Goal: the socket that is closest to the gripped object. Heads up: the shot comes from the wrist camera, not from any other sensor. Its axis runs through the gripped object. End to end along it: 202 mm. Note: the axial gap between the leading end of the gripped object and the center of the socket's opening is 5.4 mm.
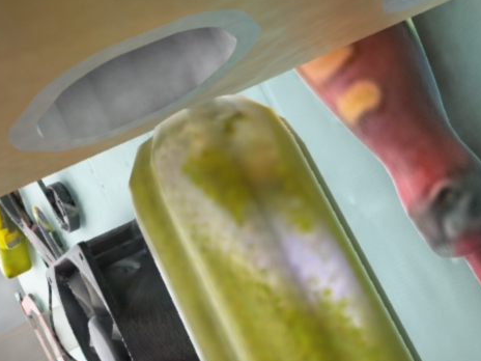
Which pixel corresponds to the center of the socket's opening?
(140, 88)

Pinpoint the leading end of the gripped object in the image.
(194, 130)

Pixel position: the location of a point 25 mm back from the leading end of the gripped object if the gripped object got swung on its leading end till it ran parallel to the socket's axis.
(303, 342)

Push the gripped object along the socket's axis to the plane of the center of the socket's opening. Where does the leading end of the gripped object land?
(171, 85)

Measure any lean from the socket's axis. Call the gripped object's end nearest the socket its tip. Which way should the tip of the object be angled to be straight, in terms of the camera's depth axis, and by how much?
Toward the camera, 9°

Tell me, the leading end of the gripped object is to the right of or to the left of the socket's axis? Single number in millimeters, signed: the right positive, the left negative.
3.0

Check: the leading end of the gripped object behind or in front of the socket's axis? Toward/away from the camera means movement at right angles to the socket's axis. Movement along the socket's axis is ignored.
Behind

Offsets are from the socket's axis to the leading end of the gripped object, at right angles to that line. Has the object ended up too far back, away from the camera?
Yes

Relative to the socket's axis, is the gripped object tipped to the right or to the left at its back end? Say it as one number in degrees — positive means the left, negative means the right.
1

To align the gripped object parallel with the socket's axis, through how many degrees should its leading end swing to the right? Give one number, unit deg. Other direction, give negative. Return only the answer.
-1

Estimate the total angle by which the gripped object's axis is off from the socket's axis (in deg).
9°
